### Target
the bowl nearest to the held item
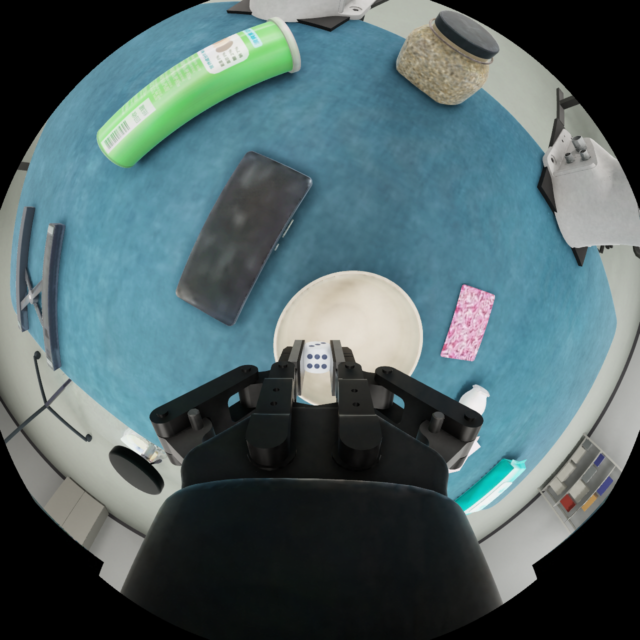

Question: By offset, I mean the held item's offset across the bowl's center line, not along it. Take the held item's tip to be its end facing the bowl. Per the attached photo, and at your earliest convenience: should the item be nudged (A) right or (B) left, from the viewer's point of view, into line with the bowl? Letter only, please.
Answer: A
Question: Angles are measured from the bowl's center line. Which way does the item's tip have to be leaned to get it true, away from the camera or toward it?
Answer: Toward
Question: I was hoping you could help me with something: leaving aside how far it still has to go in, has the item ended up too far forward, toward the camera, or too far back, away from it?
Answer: forward
